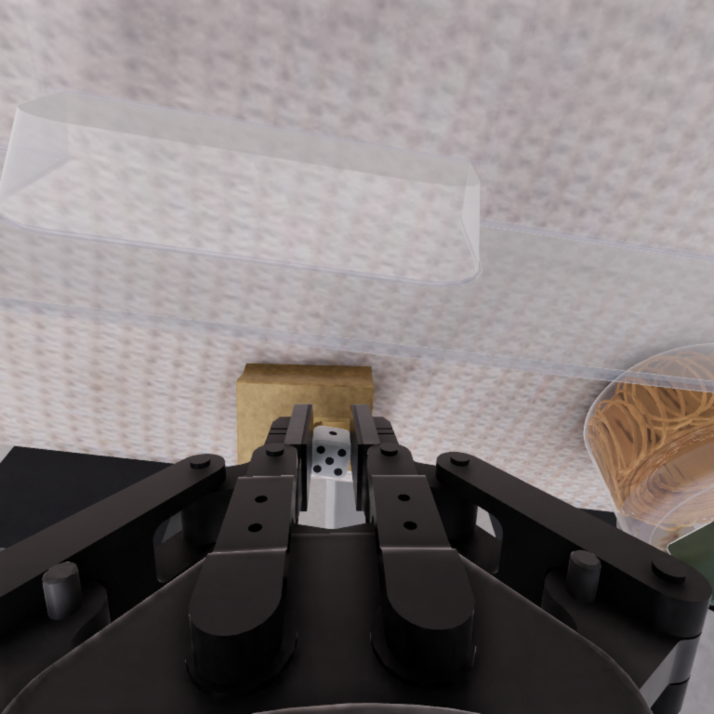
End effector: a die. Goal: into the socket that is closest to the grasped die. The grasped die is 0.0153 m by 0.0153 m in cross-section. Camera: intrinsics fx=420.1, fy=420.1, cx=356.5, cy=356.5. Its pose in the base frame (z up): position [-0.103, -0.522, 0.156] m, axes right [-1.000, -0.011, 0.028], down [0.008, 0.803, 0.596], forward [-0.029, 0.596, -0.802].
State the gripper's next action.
Turn the die 8° counterclockwise, as seen from its back end. Move the die 5.5 mm to the far side. Then push it straight in.
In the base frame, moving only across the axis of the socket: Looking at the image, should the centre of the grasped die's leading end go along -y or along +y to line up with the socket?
+y
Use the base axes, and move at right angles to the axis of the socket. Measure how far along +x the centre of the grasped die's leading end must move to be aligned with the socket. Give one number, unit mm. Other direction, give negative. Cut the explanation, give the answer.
-0.2
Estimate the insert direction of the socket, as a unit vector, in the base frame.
[0.00, 0.39, -0.92]
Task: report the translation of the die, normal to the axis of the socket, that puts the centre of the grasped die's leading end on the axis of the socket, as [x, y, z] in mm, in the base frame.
[-0.2, 5.1, 2.1]
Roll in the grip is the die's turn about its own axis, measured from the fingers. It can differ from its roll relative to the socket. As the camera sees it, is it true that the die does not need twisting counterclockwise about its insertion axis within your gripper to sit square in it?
No
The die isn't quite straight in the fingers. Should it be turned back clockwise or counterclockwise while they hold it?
It should be turned back counterclockwise, 10 degrees.
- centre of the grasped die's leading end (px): [329, 442]
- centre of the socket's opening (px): [331, 440]
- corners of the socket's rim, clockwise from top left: [311, 421], [352, 422], [350, 459], [310, 458]
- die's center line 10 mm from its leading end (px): [329, 454]
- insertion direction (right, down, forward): [-0.03, -0.24, 0.97]
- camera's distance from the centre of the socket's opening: 18.7 cm
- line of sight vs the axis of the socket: 25°
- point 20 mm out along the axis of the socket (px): [329, 462]
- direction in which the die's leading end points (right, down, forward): [-0.06, -0.25, 0.97]
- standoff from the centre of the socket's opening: 13.7 mm
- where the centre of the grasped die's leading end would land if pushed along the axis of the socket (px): [330, 428]
